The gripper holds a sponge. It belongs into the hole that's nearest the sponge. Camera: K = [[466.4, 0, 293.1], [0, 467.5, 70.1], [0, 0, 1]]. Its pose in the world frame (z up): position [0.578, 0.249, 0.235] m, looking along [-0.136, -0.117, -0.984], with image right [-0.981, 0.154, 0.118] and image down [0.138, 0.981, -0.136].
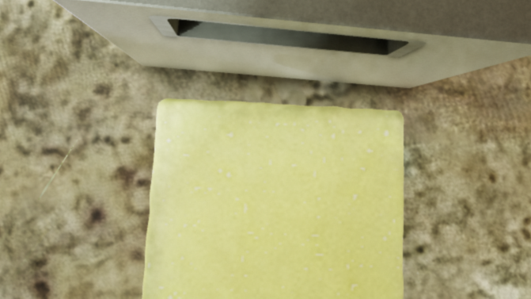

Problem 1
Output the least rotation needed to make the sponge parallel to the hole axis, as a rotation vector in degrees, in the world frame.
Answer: [-1, 0, -2]
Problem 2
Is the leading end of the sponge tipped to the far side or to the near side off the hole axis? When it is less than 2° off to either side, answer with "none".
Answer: none
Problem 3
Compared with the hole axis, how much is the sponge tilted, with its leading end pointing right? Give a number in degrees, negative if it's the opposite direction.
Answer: -2
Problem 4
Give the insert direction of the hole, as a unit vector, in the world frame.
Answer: [-0.22, -0.97, 0.00]
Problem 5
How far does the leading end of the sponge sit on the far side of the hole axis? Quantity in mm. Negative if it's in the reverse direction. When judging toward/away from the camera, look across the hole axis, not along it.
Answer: -1.8
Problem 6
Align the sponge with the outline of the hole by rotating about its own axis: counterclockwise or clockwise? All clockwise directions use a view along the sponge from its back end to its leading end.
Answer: clockwise
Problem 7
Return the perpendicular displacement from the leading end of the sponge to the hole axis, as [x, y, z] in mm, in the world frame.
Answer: [-0.8, 0.2, -1.7]
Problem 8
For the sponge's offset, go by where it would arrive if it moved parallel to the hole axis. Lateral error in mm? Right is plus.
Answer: -0.7 mm
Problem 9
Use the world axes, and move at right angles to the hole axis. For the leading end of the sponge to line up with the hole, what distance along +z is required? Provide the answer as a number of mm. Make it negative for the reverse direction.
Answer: -1.7
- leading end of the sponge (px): [281, 105]
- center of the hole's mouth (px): [288, 38]
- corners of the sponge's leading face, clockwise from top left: [157, 96], [403, 106], [386, 111], [174, 103]
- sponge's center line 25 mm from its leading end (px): [277, 191]
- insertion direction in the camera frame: [0.07, -0.99, 0.14]
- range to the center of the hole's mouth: 14.4 cm
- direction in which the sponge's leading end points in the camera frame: [0.04, -0.99, 0.15]
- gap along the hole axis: 20.7 mm
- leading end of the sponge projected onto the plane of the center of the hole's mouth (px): [286, 37]
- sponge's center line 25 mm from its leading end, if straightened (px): [275, 191]
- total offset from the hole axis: 1.9 mm
